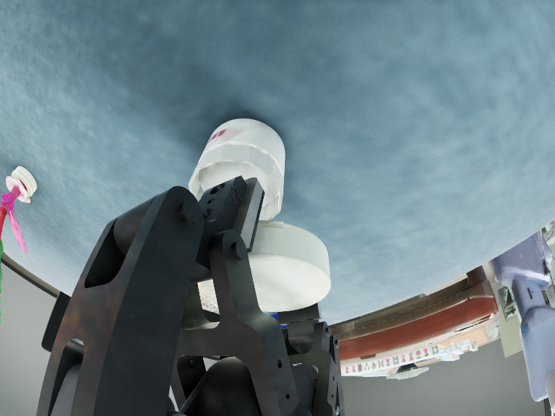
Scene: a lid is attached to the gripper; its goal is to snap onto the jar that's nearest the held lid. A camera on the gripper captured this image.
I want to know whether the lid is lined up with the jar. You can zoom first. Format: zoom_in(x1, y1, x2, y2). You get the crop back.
zoom_in(120, 90, 400, 370)
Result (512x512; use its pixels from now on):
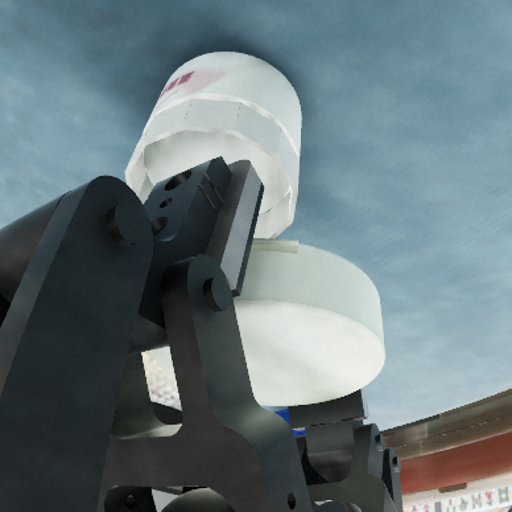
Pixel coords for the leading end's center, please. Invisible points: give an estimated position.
(270, 308)
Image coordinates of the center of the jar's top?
(209, 197)
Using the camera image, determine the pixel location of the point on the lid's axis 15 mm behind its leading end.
(267, 363)
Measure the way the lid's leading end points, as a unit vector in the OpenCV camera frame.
[0.03, -0.72, 0.69]
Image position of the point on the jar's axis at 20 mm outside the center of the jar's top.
(196, 251)
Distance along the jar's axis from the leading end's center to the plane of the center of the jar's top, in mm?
34 mm
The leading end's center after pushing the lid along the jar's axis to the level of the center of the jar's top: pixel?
(278, 209)
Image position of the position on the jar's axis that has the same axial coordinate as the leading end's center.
(187, 295)
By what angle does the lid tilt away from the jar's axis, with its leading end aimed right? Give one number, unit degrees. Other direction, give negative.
-1
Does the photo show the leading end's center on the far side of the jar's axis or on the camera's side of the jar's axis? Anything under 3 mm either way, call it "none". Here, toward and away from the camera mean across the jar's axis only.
none
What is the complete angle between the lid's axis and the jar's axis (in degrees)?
1°
